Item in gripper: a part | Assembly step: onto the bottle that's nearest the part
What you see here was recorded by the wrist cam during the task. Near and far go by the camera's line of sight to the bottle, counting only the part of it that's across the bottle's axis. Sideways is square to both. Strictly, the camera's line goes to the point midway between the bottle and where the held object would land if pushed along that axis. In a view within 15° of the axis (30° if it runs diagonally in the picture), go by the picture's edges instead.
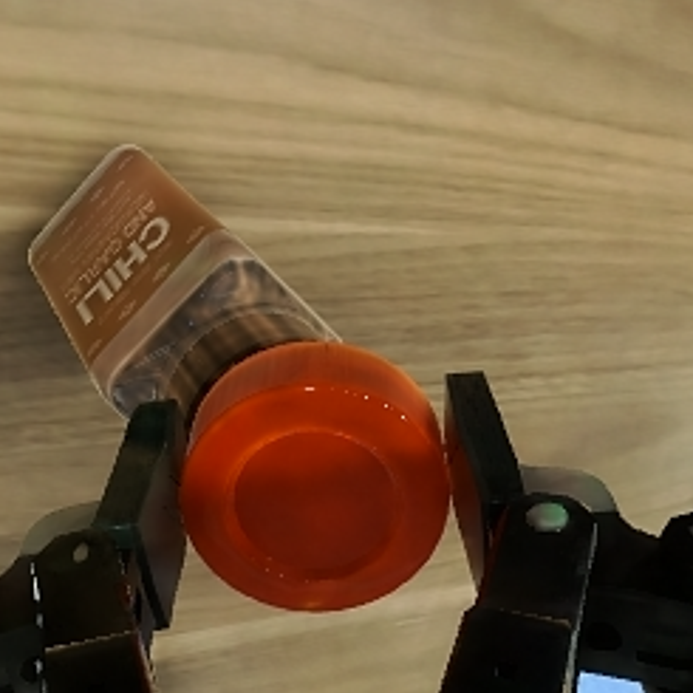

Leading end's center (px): (315, 459)
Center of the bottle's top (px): (273, 426)
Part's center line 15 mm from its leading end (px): (313, 504)
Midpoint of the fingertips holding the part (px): (313, 424)
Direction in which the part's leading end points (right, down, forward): [0.07, -0.50, 0.87]
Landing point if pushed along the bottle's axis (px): (274, 411)
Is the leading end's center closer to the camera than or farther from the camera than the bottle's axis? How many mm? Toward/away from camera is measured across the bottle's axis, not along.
Closer, 2.6 mm
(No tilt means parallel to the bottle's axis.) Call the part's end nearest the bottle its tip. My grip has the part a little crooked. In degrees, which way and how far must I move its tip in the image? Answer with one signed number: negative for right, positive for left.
19.3°
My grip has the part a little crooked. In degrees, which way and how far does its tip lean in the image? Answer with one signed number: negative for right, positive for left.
-19.3°
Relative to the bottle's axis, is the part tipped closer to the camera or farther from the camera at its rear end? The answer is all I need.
Closer
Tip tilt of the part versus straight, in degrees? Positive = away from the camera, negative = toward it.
+19.2°
